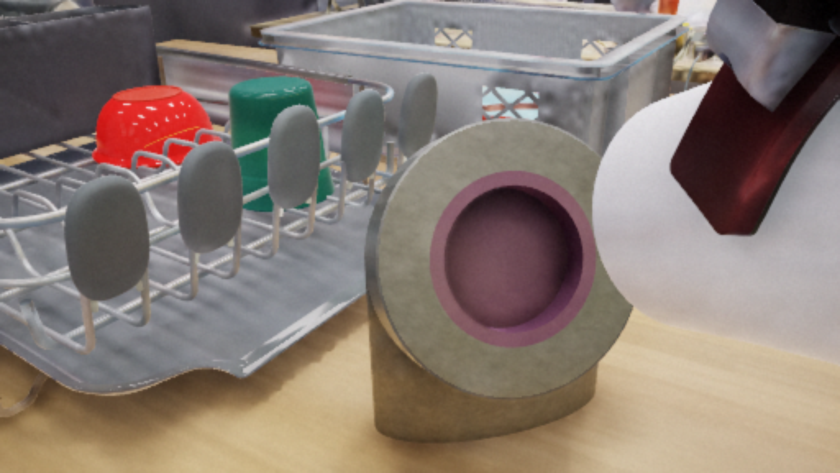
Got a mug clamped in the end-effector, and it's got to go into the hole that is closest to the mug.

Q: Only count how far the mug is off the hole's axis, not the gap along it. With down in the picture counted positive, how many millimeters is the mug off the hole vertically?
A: -17 mm
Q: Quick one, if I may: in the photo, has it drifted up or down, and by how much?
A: Up, 17 mm
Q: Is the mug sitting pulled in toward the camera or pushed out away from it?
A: Pushed out away from the camera, 3 mm.
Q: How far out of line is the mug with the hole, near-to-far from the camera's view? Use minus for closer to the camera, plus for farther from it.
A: +3 mm
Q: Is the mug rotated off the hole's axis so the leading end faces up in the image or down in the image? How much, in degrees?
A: Down, 1°
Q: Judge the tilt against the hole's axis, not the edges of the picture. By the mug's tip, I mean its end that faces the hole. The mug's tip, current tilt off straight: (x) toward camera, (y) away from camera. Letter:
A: x
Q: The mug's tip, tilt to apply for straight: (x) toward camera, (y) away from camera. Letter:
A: y
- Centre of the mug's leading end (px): (692, 212)
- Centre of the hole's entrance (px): (515, 259)
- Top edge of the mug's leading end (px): (693, 96)
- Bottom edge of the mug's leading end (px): (691, 329)
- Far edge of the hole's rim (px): (583, 260)
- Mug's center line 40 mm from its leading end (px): (814, 203)
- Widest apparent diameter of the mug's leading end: 232 px
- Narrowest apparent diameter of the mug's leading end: 192 px
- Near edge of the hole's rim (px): (443, 257)
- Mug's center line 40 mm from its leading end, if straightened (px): (802, 207)
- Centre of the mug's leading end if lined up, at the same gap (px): (682, 275)
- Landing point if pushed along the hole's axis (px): (521, 220)
